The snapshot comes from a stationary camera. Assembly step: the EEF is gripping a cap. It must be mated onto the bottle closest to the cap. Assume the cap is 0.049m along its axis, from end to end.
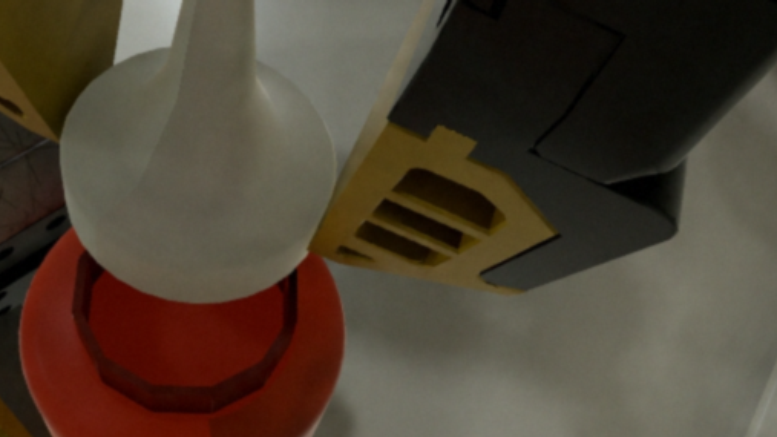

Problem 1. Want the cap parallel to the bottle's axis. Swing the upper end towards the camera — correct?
yes

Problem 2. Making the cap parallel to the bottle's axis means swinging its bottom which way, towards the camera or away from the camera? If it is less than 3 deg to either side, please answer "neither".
neither

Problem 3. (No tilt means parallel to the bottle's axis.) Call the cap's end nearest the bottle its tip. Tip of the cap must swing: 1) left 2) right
2

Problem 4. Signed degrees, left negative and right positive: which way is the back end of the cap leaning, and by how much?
+2°

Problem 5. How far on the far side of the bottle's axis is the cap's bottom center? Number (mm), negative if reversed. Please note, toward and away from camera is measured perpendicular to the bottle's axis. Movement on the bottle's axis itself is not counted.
15.8

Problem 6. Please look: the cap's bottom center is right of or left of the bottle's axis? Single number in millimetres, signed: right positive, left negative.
1.2
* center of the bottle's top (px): (188, 289)
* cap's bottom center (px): (198, 192)
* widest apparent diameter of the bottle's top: 227 px
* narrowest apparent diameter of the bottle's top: 202 px
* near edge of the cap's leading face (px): (196, 306)
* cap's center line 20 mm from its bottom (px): (207, 112)
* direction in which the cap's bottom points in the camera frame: [-0.21, 0.47, 0.86]
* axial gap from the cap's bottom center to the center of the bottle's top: 2.8 mm
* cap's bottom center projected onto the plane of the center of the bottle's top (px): (198, 201)
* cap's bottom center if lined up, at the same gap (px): (188, 281)
